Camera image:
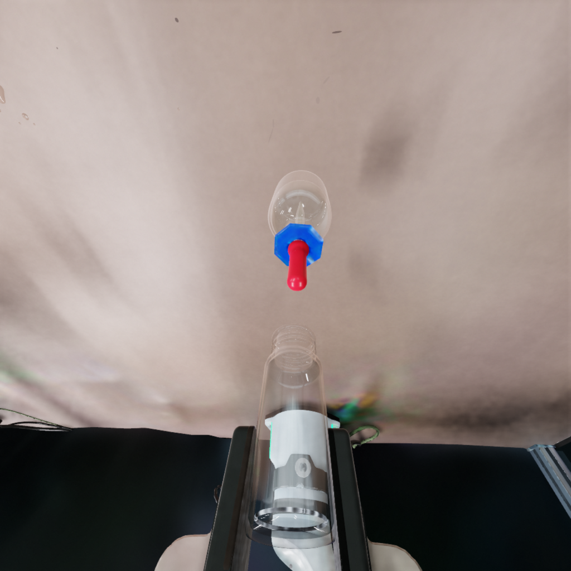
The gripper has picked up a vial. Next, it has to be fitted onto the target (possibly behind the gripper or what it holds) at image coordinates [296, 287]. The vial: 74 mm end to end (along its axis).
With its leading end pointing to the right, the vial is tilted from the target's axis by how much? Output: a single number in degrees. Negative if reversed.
-1
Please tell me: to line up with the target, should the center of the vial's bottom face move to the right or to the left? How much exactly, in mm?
right, 0.2 mm
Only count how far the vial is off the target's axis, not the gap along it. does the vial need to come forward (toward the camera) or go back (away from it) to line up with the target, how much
forward, 6.2 mm
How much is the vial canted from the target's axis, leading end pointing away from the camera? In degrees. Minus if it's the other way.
+7
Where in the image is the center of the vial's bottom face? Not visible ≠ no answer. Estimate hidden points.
(293, 338)
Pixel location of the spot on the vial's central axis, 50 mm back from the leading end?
(292, 442)
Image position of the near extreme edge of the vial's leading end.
(294, 322)
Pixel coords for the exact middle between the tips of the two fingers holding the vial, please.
(292, 443)
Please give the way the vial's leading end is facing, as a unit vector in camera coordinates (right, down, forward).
[0.04, -0.56, 0.83]
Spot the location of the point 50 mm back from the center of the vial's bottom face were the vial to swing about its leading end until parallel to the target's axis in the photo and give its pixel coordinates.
(288, 448)
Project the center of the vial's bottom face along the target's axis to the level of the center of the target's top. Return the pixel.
(296, 294)
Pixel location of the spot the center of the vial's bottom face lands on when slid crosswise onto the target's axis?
(294, 331)
